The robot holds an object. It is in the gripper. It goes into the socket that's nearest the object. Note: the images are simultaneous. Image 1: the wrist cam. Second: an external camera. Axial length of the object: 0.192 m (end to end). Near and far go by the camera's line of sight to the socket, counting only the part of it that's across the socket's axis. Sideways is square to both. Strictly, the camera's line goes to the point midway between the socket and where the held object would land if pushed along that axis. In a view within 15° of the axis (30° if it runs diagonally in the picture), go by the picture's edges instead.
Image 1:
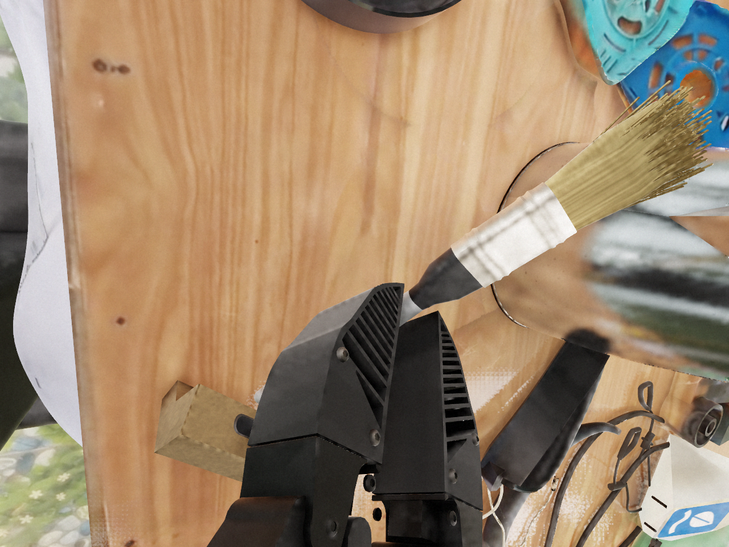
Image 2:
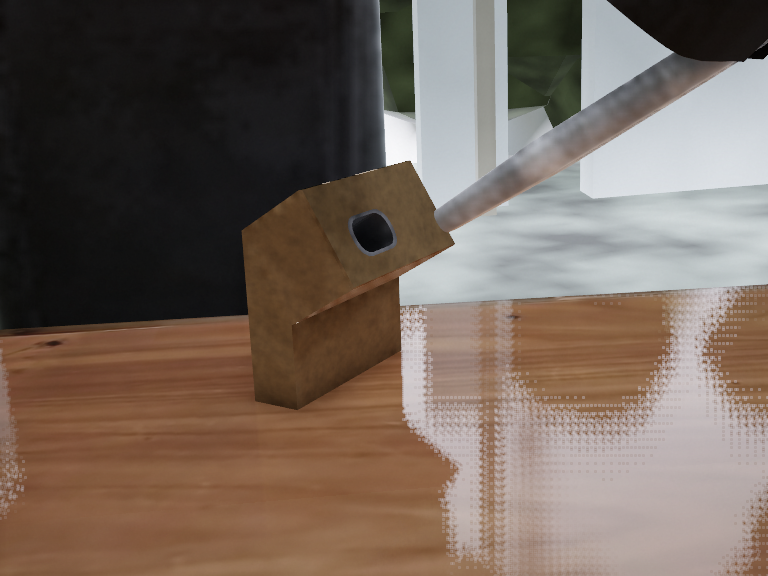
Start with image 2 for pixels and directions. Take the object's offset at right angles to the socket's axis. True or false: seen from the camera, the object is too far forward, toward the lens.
False
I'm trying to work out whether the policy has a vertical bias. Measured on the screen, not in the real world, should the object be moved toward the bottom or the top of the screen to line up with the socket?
Top
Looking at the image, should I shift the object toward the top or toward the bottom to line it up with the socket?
Shift it toward the top of the image.
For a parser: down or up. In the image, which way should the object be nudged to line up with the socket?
up
